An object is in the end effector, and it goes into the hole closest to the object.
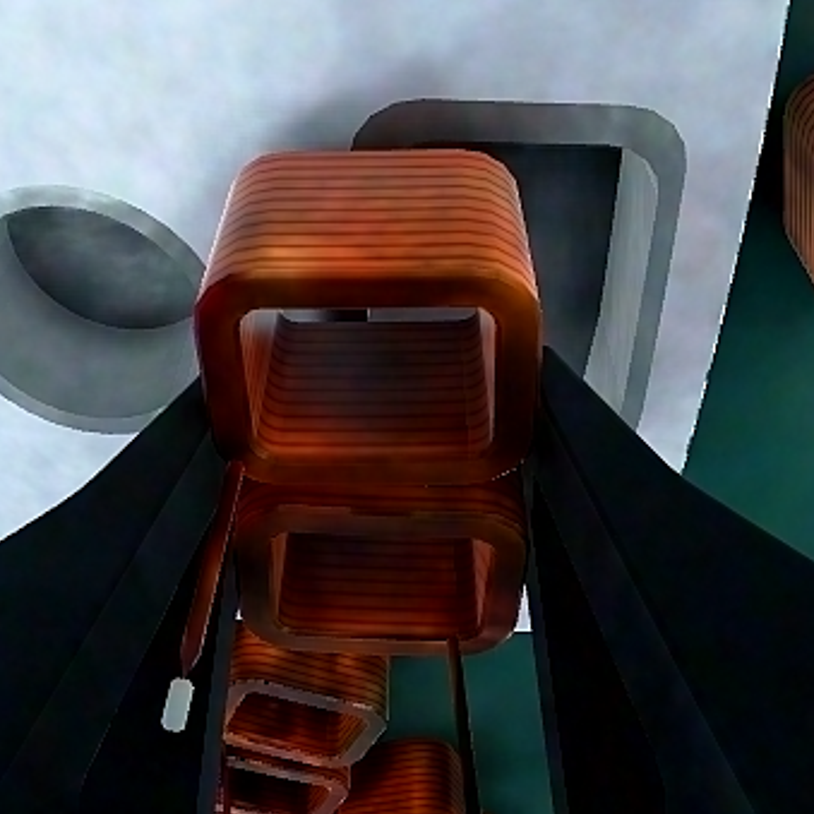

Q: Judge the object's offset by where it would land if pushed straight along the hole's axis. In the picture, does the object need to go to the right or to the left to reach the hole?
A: It needs to go to the right.

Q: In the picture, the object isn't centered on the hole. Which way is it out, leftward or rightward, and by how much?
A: Leftward, 13.9 mm

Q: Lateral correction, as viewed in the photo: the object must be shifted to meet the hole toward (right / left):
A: Right

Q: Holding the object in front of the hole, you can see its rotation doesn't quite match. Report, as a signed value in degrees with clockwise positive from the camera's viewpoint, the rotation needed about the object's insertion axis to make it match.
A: +3 degrees

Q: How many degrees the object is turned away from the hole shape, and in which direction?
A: 3° counterclockwise

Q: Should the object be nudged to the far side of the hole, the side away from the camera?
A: Yes

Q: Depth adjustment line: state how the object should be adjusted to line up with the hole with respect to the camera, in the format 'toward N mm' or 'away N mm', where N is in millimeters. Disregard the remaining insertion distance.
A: away 3.9 mm
